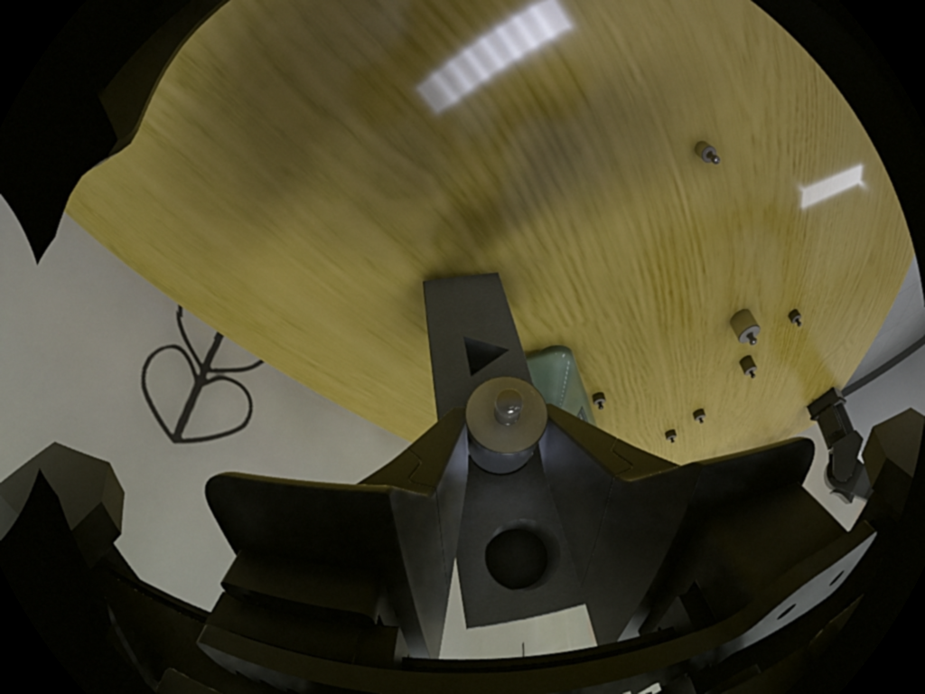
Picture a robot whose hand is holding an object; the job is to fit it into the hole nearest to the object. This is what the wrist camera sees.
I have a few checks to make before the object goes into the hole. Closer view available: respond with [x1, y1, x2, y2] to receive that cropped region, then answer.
[400, 310, 620, 530]
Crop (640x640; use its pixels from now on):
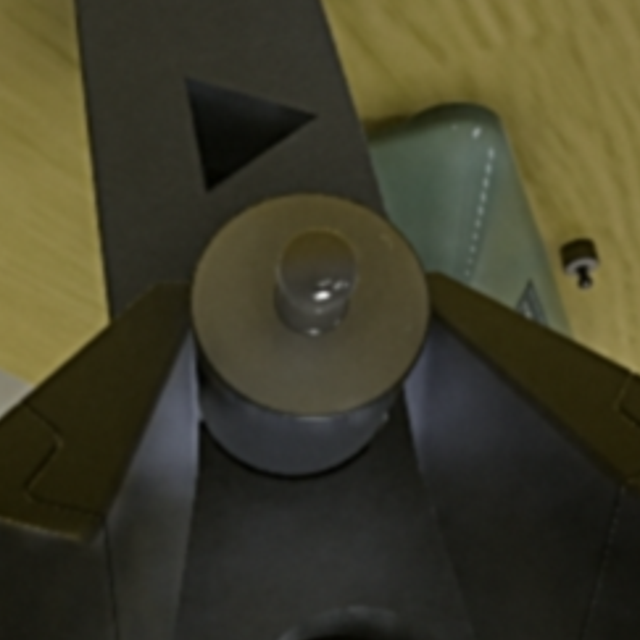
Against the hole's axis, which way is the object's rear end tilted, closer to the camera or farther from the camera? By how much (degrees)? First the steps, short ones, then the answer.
If it were straight, the object would be seen about 23° from end-on
It's seen about 17° from end-on
Its rear end leans 23 - 17 = 6° closer to the camera, so its leading end points farther from the camera
=> closer, 6°
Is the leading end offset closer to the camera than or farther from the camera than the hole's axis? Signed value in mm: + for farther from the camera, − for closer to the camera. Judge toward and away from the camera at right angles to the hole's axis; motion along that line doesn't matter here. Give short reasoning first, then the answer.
Leading end at [292, 379], hole at [292, 386]
Gap along the axis ≈ 7.6 mm
Pushed straight in, it lands at [289, 402]
Its miss has a component of 16.5 px closer to the camera
Scale that way ≈ 7.33 px/mm
Offset = 16.5 / 7.33 = 2.3 mm
=> -2.3
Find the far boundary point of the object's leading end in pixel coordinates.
[306, 290]
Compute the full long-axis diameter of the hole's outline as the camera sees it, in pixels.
198 px
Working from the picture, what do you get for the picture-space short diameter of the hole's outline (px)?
180 px
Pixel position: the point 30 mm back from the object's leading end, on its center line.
[313, 288]
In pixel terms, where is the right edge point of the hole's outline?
[390, 400]
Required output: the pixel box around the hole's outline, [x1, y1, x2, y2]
[192, 299, 390, 480]
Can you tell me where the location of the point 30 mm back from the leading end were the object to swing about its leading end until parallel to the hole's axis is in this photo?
[311, 254]
